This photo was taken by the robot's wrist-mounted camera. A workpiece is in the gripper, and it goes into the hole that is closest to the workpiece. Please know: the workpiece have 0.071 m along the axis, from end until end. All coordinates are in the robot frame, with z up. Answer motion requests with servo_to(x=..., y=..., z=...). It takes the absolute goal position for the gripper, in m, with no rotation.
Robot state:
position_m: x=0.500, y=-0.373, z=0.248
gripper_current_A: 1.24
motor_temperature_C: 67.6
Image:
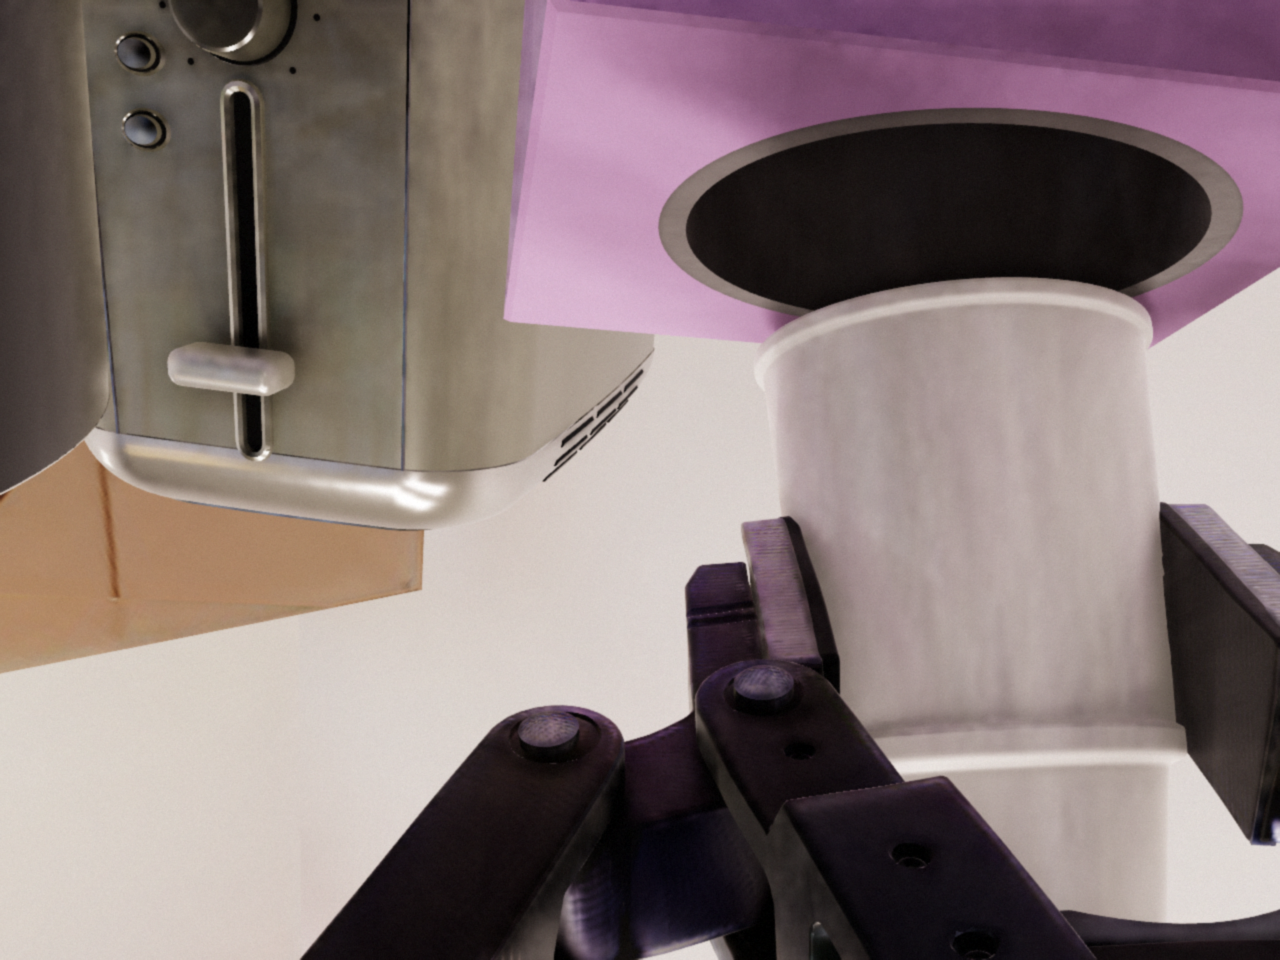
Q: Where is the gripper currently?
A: x=0.500, y=-0.373, z=0.248

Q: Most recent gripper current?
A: 1.24 A

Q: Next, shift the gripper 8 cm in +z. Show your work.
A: Now at x=0.500, y=-0.373, z=0.248
Move by x=0.000, y=0.000, z=0.080
x: 0.500 + 0.000 = 0.500
y: -0.373 + 0.000 = -0.373
z: 0.248 + 0.080 = 0.328
Final answer: servo_to(x=0.500, y=-0.373, z=0.328)
